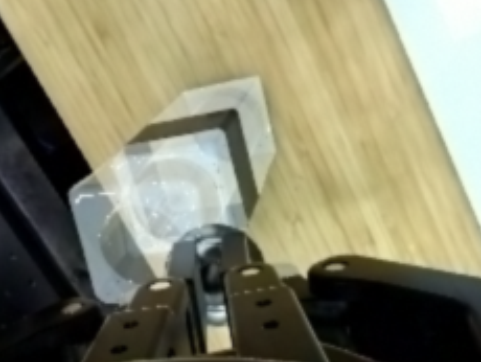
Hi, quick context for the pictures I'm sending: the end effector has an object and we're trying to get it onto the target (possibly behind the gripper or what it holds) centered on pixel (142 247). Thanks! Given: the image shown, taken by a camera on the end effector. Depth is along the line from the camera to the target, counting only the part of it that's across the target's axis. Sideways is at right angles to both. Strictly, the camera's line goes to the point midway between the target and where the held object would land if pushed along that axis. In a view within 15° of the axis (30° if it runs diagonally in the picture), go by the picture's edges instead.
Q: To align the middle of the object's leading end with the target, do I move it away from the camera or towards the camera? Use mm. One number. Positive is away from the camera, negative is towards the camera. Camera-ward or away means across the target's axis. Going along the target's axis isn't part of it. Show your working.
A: Leading end at [215, 275], target at [142, 247]
Gap along the axis ≈ 12.9 mm
Pushed straight on, it lands at [223, 254]
Its miss has a component of 33.3 px towards the camera
Scale that way ≈ 2.49 px/mm
Offset = 33.3 / 2.49 = 13.4 mm
Answer: 13.4
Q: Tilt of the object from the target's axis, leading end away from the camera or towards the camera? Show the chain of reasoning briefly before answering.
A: If it were straight, the object would be seen about 35° from end-on
It's seen about 6° from end-on
Its back end leans 35 - 6 = 29° towards the camera, so its leading end points away from the camera
Answer: Away
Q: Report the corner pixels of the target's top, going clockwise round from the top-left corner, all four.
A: [64, 188], [196, 181], [217, 304], [96, 304]
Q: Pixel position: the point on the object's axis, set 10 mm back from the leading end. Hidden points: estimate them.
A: [214, 278]
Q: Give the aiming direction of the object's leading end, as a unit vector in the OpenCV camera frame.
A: [0.04, 0.03, 1.00]
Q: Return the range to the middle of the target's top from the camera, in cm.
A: 19.3 cm
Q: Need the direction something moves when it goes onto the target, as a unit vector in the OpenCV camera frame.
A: [0.22, -0.42, 0.88]
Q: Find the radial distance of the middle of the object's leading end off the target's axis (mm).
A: 28.4 mm
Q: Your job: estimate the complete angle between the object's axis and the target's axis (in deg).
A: 29 deg
